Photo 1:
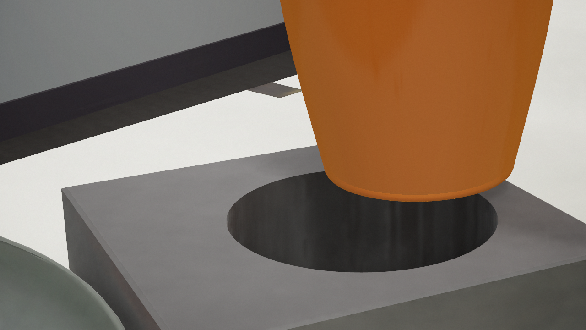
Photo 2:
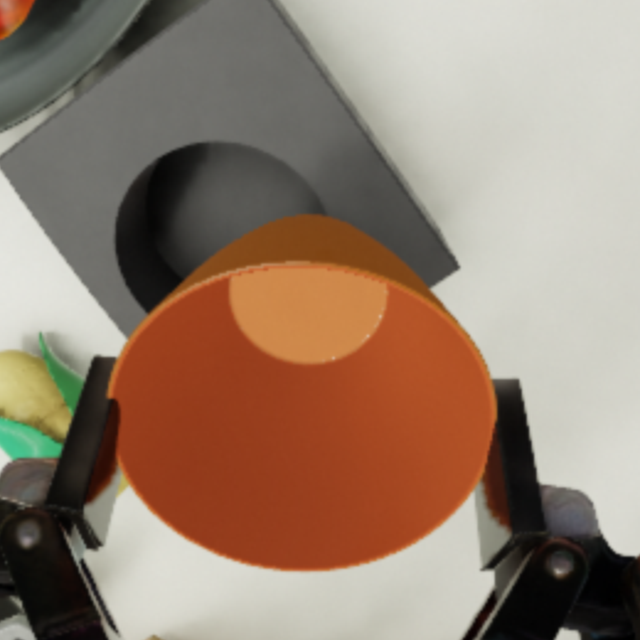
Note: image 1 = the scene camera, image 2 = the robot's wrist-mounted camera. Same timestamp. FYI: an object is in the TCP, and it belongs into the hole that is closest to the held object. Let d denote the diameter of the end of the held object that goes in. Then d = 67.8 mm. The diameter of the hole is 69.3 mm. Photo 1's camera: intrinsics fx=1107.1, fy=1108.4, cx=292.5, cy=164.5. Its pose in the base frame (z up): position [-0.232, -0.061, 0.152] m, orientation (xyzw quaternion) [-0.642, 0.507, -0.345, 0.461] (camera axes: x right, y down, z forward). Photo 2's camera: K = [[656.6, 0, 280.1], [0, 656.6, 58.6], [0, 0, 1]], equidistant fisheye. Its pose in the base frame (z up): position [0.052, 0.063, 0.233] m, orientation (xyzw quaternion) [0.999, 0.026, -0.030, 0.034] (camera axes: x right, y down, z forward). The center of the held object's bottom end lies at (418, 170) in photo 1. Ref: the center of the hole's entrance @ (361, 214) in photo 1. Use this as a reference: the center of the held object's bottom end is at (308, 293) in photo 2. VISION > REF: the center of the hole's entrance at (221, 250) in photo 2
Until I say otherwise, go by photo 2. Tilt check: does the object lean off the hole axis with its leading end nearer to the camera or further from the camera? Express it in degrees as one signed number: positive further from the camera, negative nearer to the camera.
1.7
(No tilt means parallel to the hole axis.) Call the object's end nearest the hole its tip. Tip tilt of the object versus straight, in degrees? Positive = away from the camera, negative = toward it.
+1.7°
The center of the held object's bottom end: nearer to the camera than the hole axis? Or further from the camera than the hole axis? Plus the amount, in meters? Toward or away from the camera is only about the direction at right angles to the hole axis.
0.0064 m further
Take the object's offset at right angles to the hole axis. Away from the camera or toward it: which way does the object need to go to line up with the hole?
toward
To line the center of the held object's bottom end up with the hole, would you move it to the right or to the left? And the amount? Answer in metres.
0.0287 m left
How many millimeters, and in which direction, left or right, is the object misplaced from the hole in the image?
28.7 mm, right
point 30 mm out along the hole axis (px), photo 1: (360, 102)
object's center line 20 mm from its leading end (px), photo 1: (417, 100)
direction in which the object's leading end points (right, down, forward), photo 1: [0.05, 0.94, 0.33]
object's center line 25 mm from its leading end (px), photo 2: (306, 327)
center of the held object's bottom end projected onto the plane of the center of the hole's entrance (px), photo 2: (308, 289)
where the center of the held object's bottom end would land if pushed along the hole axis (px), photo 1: (418, 180)
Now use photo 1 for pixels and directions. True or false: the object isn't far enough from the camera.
False
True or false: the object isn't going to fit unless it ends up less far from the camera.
True
